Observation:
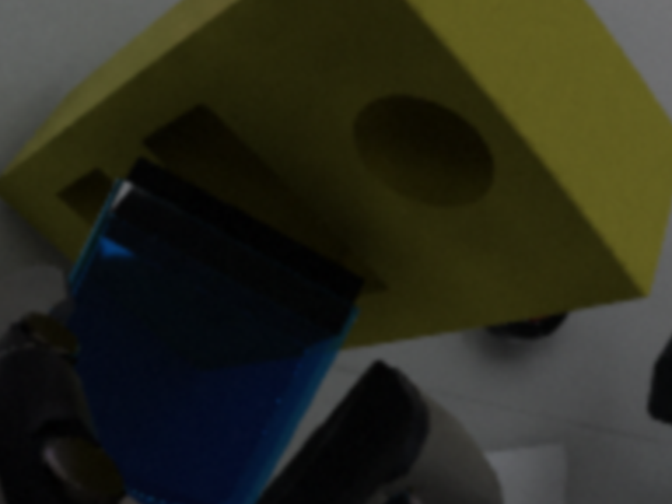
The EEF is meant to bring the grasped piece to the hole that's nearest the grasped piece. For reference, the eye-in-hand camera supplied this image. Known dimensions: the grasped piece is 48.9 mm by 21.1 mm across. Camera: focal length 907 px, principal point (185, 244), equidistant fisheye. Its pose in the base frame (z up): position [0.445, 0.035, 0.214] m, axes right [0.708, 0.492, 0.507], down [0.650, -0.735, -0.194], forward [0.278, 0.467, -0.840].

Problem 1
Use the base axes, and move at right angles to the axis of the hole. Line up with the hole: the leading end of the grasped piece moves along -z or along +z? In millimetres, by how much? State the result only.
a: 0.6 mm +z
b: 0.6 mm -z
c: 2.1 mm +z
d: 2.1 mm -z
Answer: d
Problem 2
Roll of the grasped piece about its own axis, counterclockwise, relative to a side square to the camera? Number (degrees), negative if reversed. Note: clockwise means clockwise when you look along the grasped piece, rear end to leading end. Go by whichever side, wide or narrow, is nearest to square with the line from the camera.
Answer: -6
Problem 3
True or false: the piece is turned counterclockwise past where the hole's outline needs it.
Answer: True
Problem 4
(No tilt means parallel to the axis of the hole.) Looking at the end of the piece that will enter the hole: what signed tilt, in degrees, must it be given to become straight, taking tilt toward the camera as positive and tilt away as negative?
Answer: -12°
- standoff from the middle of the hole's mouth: 6.7 mm
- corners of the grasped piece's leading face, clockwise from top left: (140, 152), (367, 276), (335, 293), (129, 181)
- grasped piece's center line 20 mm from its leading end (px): (196, 320)
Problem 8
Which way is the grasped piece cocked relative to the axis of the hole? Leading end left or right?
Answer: left
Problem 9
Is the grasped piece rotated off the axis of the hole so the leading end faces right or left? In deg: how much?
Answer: 5° left
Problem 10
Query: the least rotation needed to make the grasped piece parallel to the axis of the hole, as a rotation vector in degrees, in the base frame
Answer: [-9, 0, -9]
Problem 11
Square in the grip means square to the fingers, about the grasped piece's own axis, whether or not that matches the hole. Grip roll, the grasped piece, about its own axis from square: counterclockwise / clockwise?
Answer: counterclockwise
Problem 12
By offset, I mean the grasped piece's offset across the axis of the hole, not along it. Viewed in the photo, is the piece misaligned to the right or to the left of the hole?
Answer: Left
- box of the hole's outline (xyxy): [139, 101, 390, 306]
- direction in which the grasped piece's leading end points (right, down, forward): [0.45, -0.85, 0.28]
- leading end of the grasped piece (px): (244, 226)
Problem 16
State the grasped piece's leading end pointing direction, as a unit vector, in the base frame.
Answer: [-0.16, 0.97, 0.16]
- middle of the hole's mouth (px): (264, 214)
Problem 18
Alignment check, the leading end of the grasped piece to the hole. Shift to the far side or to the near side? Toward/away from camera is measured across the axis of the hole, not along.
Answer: far side
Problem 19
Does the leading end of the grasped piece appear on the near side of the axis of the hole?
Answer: yes
